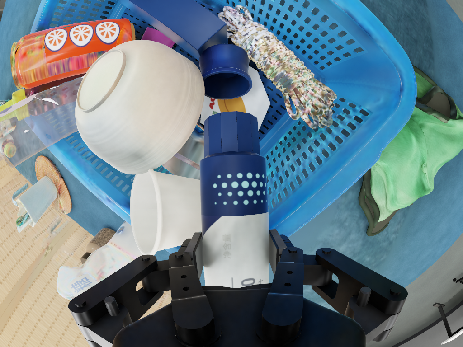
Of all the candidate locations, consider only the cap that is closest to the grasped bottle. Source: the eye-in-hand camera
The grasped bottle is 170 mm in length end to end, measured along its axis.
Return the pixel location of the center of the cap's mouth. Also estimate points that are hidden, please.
(225,86)
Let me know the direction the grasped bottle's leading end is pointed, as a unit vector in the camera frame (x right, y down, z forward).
[-0.04, -0.99, 0.12]
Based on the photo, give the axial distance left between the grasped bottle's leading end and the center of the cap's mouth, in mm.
37.5 mm
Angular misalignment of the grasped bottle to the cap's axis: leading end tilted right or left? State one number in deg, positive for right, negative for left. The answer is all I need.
0
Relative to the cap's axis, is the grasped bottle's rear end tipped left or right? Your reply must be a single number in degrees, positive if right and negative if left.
0
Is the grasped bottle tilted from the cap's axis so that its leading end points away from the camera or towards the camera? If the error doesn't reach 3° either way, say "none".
none
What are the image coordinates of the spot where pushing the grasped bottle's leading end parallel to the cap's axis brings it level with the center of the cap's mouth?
(229,82)
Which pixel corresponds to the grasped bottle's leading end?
(231,122)
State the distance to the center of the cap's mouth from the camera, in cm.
18.1 cm
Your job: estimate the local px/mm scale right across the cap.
1.1
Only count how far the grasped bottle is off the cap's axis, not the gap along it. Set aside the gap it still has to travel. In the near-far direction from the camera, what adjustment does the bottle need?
Move it farther from the camera.
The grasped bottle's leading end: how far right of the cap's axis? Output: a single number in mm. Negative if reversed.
3.7
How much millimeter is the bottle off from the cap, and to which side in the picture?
3.7 mm to the right
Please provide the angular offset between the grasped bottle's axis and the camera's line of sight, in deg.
68°
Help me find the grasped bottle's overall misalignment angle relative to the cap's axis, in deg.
1°
